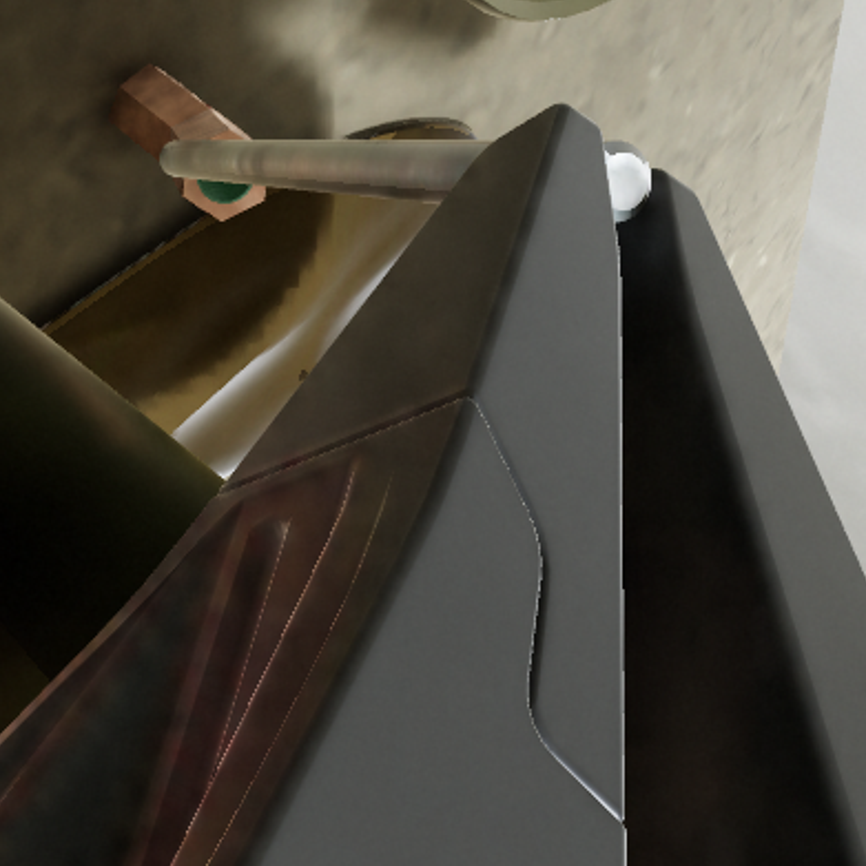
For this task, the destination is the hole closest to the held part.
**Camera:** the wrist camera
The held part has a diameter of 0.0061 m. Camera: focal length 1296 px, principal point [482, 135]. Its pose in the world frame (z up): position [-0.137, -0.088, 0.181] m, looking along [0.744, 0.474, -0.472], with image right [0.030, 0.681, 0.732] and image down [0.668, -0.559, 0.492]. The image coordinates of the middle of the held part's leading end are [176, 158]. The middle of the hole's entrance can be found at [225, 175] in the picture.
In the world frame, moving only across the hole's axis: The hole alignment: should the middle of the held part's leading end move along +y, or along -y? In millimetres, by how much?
5.0 mm +y
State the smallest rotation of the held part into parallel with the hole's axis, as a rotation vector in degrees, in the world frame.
[9, 1, 8]
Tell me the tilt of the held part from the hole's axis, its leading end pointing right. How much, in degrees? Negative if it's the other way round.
-9
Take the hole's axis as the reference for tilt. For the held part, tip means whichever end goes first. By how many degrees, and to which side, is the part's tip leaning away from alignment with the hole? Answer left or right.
9 degrees, left
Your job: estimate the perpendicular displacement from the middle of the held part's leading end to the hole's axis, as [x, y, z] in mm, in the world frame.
[4.7, 5.0, 6.1]
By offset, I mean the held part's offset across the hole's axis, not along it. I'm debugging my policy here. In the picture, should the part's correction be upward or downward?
Downward
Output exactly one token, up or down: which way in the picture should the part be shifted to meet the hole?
down
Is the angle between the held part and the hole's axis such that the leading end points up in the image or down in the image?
Down
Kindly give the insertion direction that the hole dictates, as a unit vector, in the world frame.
[0.61, 0.31, -0.73]
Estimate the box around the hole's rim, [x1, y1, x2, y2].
[199, 150, 251, 201]
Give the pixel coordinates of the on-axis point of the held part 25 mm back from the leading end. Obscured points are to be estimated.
[216, 160]
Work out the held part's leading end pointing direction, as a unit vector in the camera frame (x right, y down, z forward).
[-0.45, 0.00, 0.89]
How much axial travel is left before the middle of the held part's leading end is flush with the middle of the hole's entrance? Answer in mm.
Can't tell exactly when looking along the axis: about 0 to 12 mm. A side view would help.
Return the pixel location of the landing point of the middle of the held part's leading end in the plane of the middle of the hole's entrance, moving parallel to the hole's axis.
[175, 156]
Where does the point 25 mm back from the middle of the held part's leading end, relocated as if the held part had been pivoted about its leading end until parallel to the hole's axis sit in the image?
[189, 181]
